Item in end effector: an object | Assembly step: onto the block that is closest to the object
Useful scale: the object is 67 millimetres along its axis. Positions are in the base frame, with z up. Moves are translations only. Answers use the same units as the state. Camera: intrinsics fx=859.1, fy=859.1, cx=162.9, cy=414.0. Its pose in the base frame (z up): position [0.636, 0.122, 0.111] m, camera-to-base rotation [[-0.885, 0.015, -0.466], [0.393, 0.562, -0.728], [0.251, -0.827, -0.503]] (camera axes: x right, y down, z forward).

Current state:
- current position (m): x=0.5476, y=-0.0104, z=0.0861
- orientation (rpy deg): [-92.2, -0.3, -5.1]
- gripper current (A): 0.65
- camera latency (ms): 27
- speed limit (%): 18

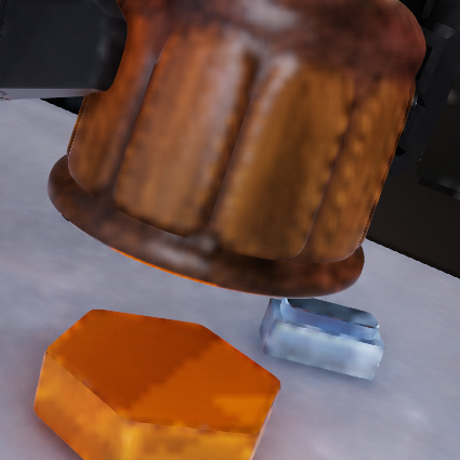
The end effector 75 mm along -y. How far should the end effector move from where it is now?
x=0.0000, y=-0.0750, z=0.0000
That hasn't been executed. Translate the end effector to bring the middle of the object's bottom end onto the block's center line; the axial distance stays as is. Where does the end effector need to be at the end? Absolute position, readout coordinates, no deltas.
x=0.5488, y=-0.0070, z=0.0861
